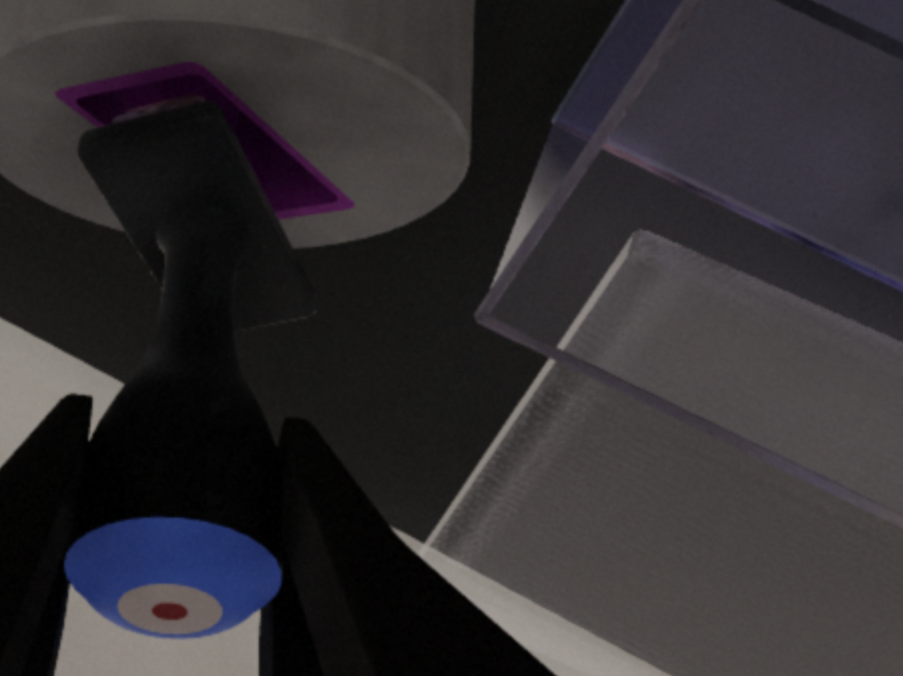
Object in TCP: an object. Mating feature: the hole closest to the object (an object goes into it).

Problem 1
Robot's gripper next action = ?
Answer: Swing the object's back end 20 degrees away from the camera, pivoting on its leading end. Twist it 8 degrees counterclockwise, as seen from its back end. Move the object 3.5 mm away from the camera. Then guide it straight in.

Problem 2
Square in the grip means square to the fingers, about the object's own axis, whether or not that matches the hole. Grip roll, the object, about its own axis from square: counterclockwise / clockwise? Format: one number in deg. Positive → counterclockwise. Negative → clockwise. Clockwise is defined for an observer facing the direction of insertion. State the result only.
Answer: 28

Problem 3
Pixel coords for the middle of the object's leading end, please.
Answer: x=207, y=190

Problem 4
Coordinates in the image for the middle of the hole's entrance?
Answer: x=214, y=153

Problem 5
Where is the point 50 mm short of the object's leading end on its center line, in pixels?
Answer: x=177, y=522

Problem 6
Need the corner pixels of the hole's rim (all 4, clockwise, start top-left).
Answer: x=70, y=99, x=198, y=72, x=342, y=201, x=227, y=218

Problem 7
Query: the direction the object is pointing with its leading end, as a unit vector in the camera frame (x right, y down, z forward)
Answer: [0.04, -0.74, 0.67]

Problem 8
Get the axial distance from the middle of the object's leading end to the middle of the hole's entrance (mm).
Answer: 7.2 mm

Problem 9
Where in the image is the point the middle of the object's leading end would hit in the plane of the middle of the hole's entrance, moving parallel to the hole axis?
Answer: x=212, y=141

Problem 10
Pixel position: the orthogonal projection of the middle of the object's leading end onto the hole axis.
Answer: x=209, y=201
